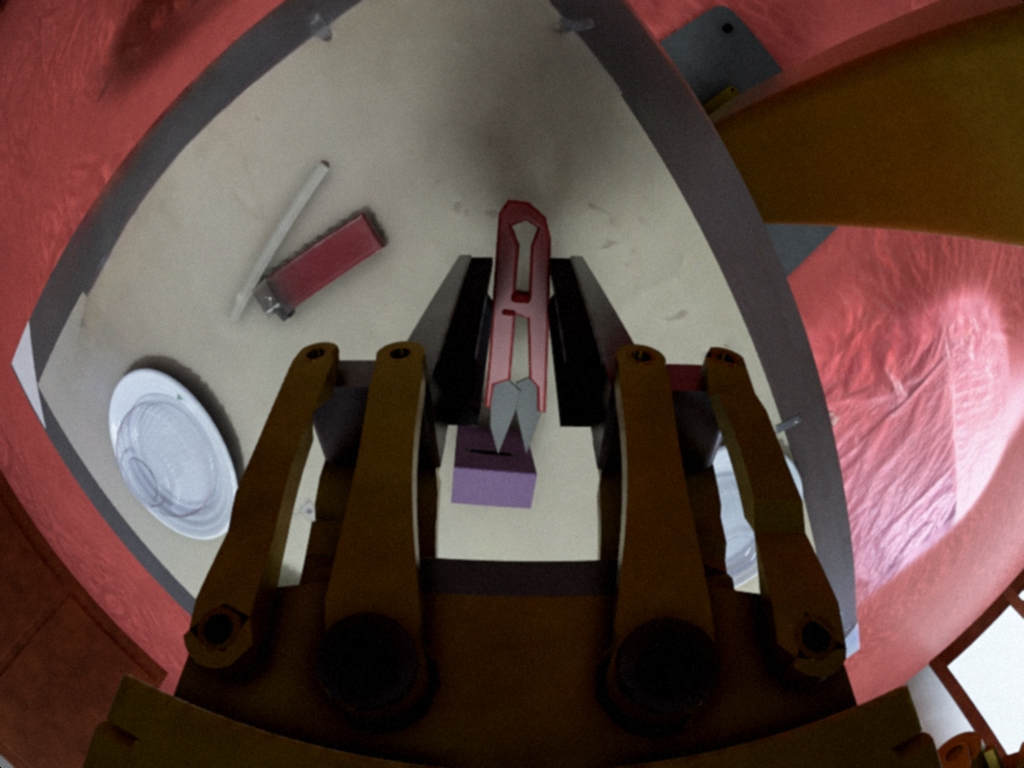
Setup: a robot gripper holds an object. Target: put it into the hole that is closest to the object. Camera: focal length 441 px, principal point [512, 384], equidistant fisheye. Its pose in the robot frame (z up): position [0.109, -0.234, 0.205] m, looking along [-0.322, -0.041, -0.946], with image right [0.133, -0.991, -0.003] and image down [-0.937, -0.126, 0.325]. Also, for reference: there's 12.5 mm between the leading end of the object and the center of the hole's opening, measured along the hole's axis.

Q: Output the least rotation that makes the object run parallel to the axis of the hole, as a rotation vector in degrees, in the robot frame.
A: [0, 9, -5]
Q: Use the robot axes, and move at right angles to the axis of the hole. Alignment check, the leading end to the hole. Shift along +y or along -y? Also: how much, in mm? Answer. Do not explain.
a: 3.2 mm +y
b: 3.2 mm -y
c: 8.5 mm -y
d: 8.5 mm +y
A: d
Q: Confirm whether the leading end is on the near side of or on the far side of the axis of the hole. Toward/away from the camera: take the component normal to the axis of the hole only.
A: near side
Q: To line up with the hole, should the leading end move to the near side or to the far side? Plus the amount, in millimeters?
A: 21.7 mm to the far side
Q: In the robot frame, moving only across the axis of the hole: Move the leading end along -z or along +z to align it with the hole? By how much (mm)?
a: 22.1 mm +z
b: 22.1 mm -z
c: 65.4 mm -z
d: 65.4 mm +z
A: b
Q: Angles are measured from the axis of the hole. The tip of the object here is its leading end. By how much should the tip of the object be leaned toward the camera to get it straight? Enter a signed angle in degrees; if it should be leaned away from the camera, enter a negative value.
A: 9°
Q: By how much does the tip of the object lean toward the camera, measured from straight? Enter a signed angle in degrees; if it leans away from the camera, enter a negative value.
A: -9°
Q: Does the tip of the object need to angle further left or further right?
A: Further left
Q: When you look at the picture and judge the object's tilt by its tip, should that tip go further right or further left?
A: The tip should go further left.
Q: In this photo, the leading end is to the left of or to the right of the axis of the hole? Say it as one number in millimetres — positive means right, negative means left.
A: 9.4
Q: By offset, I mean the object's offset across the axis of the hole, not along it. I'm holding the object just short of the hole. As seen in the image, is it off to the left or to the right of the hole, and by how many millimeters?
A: To the right, 9.4 mm
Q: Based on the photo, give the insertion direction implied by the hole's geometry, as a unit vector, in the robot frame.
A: [-1.00, 0.00, 0.00]
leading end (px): [512, 453]
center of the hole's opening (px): [491, 452]
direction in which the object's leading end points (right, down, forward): [-0.05, 0.89, 0.46]
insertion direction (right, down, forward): [-0.13, 0.94, 0.32]
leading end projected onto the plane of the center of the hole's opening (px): [508, 478]
